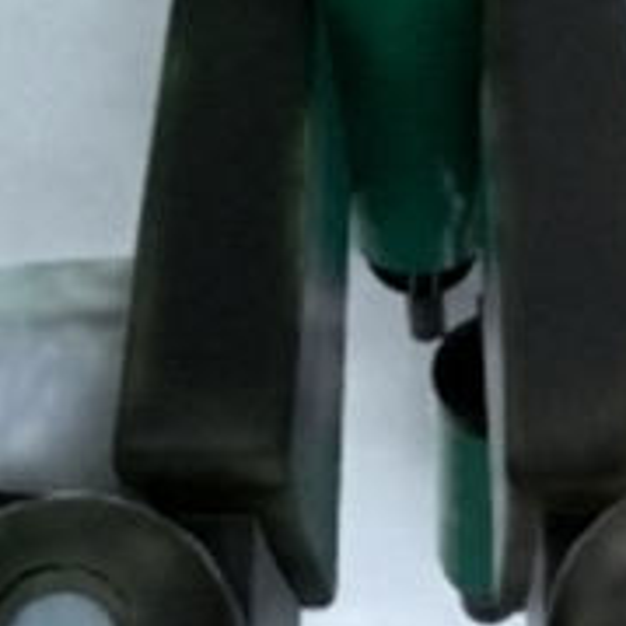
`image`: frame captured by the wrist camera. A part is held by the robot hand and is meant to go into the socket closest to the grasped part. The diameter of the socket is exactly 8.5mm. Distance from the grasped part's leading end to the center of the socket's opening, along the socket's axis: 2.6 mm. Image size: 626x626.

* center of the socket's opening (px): (500,369)
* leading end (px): (427,325)
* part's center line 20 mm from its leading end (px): (419,218)
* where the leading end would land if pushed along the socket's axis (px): (427,342)
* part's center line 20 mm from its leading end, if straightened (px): (419,176)
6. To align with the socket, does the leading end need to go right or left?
right
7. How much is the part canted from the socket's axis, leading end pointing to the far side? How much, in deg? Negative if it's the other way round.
+10
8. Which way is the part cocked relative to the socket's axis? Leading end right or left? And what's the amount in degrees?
0°
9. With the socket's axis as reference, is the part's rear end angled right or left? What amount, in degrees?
0°
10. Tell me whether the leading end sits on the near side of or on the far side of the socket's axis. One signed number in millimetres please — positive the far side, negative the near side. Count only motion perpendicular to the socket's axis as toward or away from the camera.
+3
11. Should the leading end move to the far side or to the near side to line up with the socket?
near side
